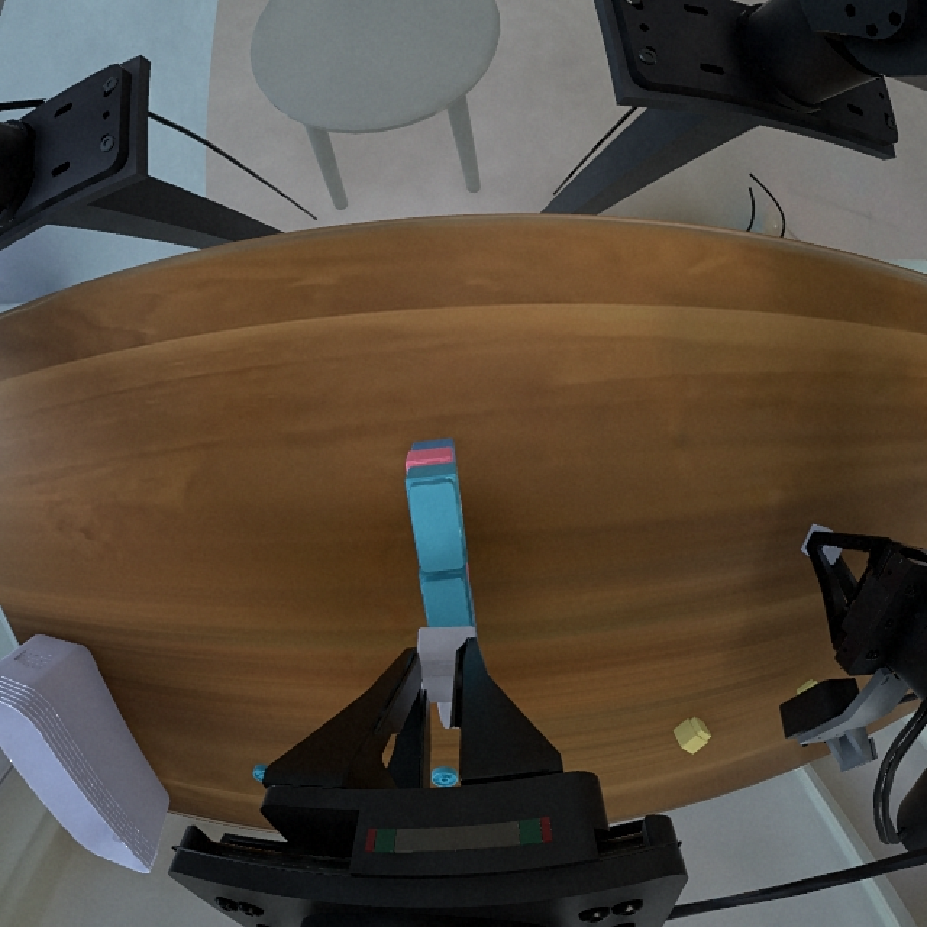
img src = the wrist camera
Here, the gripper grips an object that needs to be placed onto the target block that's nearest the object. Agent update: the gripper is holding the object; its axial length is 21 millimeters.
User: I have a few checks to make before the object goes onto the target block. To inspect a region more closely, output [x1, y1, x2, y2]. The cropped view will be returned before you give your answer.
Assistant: [310, 490, 540, 720]
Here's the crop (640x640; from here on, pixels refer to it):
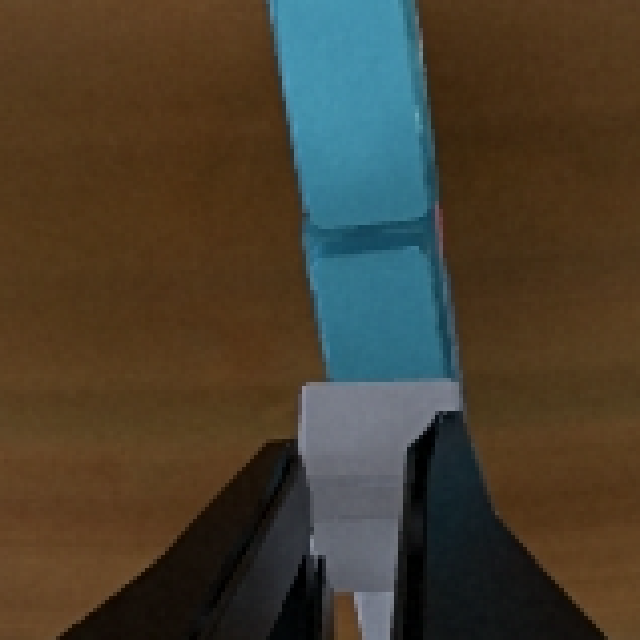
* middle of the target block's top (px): (384, 354)
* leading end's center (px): (383, 428)
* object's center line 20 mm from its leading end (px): (384, 552)
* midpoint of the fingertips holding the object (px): (382, 475)
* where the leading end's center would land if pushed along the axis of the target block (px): (382, 312)
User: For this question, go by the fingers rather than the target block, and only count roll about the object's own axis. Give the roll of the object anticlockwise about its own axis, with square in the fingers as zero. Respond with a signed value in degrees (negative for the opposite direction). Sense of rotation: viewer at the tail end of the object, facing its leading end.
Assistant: -9
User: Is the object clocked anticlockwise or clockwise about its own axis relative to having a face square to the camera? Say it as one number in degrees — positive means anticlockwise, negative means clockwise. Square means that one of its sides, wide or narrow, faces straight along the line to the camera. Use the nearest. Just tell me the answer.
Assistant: 3
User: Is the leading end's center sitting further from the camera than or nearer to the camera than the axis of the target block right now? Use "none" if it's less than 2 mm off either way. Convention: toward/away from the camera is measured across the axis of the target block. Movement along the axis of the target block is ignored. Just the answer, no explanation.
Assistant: nearer
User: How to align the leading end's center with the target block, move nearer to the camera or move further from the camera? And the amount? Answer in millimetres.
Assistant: further, 7.9 mm
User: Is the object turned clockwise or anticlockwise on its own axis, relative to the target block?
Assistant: clockwise
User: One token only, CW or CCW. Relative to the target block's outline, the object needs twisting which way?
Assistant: CCW
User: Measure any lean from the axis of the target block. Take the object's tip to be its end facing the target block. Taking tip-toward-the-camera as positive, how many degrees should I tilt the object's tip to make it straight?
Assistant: -12 degrees
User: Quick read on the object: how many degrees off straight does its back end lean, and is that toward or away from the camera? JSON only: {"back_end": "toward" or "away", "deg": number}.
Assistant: {"back_end": "away", "deg": 12}
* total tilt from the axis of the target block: 12°
